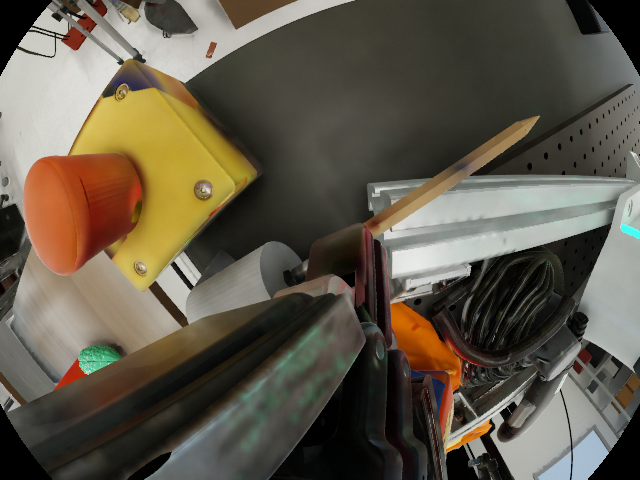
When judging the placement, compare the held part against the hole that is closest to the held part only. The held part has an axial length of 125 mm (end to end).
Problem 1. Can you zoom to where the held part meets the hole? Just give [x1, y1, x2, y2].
[260, 230, 360, 330]
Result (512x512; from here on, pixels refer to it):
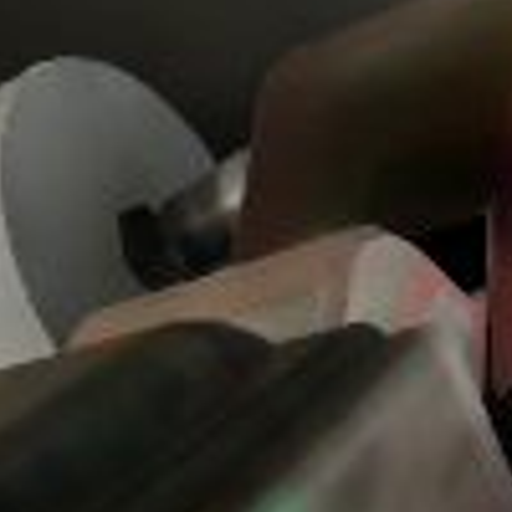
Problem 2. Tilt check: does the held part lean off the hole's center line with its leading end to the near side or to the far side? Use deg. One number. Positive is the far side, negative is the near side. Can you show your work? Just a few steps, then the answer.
If it were straight, the held part would be seen about 59° from end-on
It's seen about 67° from end-on
Its back end leans 67 - 59 = 8° to the far side, so its leading end points to the near side
=> -8
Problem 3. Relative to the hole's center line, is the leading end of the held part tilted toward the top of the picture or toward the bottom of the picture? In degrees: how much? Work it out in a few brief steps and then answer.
Leading end at (181, 242)
10 mm back along its center line: (288, 175)
If it were straight, that would be at (289, 190)
The difference has a component of 14.1 px toward the top of the picture
At about 13.79 px/mm, that's 14.1 / 13.79 = 1.0 mm
Its back end leans asin(1.0 / 10) = 6° that way, so its leading end points toward the bottom of the picture
=> down, 6°
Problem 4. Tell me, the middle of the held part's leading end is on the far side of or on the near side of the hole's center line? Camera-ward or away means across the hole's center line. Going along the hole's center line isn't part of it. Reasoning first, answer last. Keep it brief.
Leading end at (181, 242), hole at (152, 251)
Gap along the axis ≈ 1.5 mm
Pushed straight in, it lands at (166, 249)
Its miss has a component of 13.2 px to the far side
Scale that way ≈ 6.98 px/mm
Offset = 13.2 / 6.98 = 1.9 mm
=> far side
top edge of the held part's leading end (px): (158, 203)
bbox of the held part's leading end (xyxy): [152, 203, 208, 281]
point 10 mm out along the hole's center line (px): (260, 200)
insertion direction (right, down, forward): [-0.82, 0.44, 0.37]
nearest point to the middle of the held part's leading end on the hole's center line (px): (168, 244)
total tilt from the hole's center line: 10°
